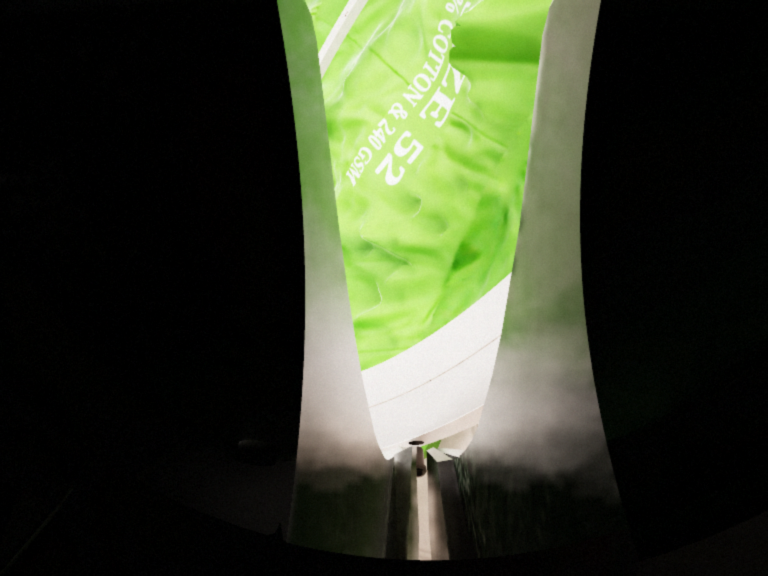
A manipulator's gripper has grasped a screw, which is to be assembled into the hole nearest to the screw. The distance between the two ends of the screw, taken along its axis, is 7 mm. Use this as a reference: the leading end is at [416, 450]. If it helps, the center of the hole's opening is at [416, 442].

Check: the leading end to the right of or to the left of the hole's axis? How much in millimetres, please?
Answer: 0 mm

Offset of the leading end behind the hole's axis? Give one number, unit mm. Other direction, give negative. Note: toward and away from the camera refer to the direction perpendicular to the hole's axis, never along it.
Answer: 1

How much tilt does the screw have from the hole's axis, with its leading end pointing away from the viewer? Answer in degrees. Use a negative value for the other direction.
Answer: 22

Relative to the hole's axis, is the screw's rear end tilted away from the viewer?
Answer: no

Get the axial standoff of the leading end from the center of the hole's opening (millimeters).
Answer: 2 mm

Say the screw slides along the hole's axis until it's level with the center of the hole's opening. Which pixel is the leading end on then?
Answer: [415, 443]

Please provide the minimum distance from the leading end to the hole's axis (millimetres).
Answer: 1 mm
